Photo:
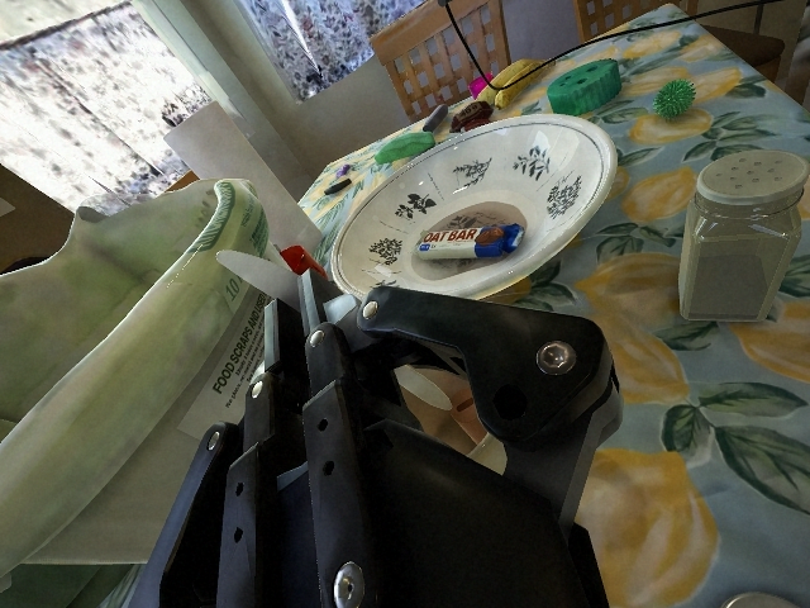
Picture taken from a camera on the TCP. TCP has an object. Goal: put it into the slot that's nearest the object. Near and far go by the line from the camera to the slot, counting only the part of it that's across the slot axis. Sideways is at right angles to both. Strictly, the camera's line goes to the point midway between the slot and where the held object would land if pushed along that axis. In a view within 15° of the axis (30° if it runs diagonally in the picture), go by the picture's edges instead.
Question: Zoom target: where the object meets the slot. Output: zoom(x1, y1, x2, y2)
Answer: zoom(380, 330, 510, 460)
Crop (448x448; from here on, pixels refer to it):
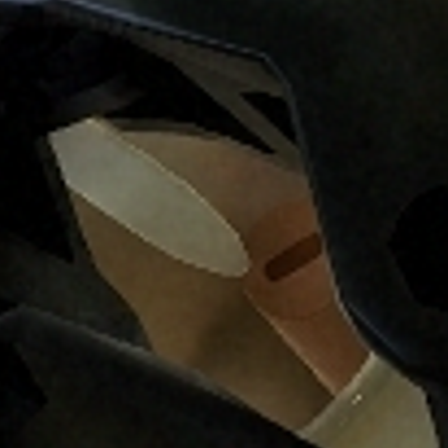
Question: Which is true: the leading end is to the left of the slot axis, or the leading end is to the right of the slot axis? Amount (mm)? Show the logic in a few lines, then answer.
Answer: Leading end at [244, 269], slot at [295, 256]
Gap along the axis ≈ 4.4 mm
Pushed straight in, it lands at [253, 279]
Its miss has a component of 47.4 px left
Scale that way ≈ 5.34 px/mm
Offset = 47.4 / 5.34 = 8.9 mm
Answer: left, 8.9 mm
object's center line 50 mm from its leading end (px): [88, 156]
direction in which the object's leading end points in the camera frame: [0.58, 0.55, 0.59]
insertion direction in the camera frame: [0.46, 0.63, 0.62]
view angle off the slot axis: 32°
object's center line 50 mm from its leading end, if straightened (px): [127, 132]
